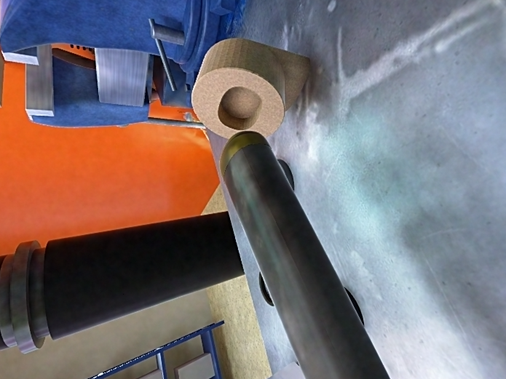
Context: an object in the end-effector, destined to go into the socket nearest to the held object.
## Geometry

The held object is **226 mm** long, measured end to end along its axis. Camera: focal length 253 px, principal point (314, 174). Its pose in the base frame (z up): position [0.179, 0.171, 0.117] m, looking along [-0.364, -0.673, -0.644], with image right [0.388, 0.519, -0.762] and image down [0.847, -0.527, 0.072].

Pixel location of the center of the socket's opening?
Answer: (239, 110)
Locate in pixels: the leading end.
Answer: (240, 150)
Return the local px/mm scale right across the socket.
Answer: 1.8
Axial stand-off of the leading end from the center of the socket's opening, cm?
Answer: 3.59 cm
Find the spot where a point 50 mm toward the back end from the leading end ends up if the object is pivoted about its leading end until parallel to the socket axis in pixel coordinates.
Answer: (227, 249)
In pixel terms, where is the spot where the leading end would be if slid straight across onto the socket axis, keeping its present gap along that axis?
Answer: (232, 155)
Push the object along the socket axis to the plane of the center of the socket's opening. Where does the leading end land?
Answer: (246, 104)
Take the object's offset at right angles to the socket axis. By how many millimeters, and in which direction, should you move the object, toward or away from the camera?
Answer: 4.9 mm away from the camera
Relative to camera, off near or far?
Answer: Near
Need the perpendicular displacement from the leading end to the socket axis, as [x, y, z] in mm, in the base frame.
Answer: [-0.6, -5.5, 2.0]
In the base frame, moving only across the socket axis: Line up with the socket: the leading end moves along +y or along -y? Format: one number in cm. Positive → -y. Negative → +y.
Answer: 0.55
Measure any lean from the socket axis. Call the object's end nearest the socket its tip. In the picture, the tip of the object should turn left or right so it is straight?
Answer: right
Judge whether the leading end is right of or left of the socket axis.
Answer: right
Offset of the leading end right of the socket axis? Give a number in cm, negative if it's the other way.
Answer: 0.32
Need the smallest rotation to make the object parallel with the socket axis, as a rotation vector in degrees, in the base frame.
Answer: [4, -22, -7]
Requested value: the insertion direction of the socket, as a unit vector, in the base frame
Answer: [-0.92, -0.03, -0.39]
